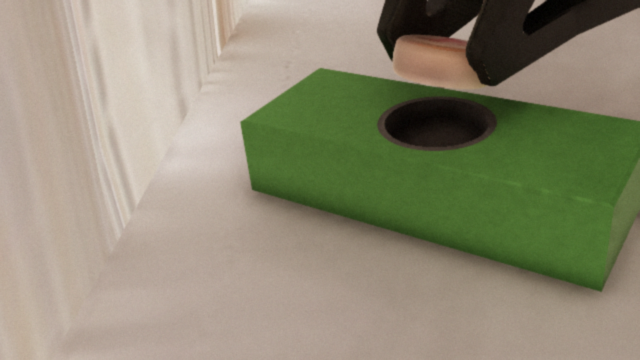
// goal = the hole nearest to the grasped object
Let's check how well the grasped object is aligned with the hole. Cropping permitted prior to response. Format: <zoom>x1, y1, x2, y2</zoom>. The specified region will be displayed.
<zoom>360, 0, 540, 180</zoom>
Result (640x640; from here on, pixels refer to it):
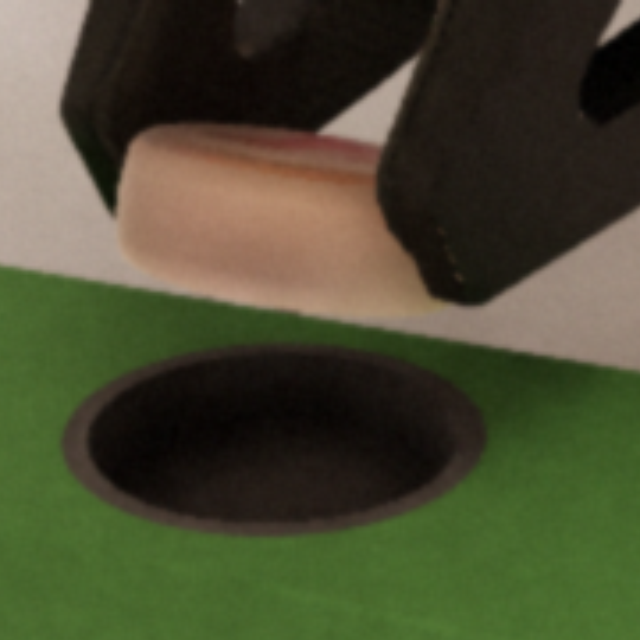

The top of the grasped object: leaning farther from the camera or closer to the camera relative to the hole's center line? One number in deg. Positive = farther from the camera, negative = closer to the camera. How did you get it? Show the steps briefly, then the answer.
If it were straight, the grasped object would be seen about 66° from end-on
It's seen about 80° from end-on
Its top leans 80 - 66 = 14° farther from the camera, so its bottom points closer to the camera
Final answer: 14

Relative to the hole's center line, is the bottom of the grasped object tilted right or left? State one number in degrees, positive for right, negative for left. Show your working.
Bottom at [285, 282]
10 mm back along its center line: [307, 149]
If it were straight, that would be at [284, 156]
The difference has a component of 23.8 px right
At about 13.78 px/mm, that's 23.8 / 13.78 = 1.7 mm
Its top leans asin(1.7 / 10) = 10° that way, so its bottom points left
Final answer: -10
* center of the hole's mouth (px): [271, 433]
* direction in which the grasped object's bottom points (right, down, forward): [-0.11, 0.94, 0.33]
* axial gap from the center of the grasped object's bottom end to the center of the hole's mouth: 11.9 mm
